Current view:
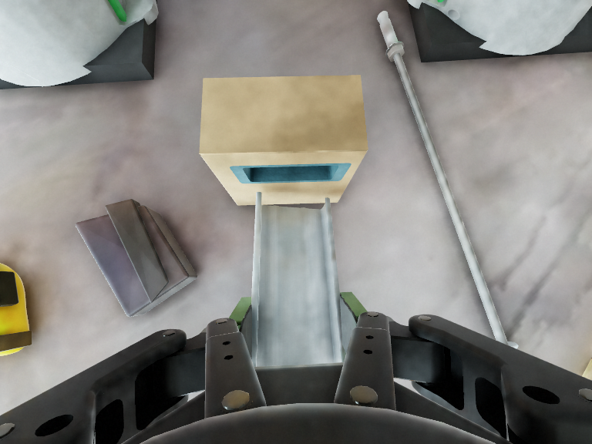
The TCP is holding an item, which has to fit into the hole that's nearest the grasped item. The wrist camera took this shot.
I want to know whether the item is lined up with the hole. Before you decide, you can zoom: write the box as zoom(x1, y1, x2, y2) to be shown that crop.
zoom(80, 60, 420, 400)
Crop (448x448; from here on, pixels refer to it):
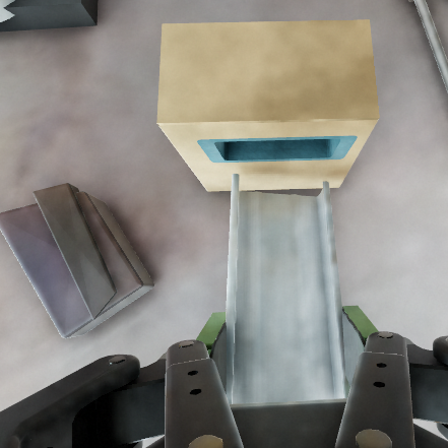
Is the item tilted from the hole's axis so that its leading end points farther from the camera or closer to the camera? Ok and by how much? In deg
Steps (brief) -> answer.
If it were straight, the item would be seen about 73° from end-on
It's seen about 59° from end-on
Its back end leans 73 - 59 = 14° closer to the camera, so its leading end points farther from the camera
Answer: Farther, 14°
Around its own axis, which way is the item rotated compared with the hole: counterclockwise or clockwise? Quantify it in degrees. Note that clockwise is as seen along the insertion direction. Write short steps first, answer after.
Across its leading end, its midline runs from (231, 182) to (324, 189)
Matched to the hole, that would run from (231, 187) to (326, 184)
So it's rolled about 11° clockwise
Answer: Clockwise, 11°
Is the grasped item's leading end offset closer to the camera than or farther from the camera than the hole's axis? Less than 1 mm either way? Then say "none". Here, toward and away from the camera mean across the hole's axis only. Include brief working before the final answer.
Leading end at (279, 186), hole at (277, 150)
Gap along the axis ≈ 9.3 mm
Pushed straight in, it lands at (278, 168)
Its miss has a component of 18.5 px farther from the camera
Scale that way ≈ 0.76 px/mm
Offset = 18.5 / 0.76 = 24.3 mm
Answer: Farther
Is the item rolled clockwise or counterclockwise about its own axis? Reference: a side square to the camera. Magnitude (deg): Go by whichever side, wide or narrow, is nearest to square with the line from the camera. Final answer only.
Clockwise, 12°
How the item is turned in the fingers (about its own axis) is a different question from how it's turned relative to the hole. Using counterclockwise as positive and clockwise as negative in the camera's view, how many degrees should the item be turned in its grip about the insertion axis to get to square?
+12°
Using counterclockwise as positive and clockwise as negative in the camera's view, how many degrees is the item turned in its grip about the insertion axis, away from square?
-12°
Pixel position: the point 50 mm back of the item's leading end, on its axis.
(282, 282)
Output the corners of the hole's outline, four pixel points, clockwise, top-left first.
(213, 141), (340, 138), (333, 157), (222, 160)
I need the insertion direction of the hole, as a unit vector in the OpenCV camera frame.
[-0.03, -0.98, 0.22]
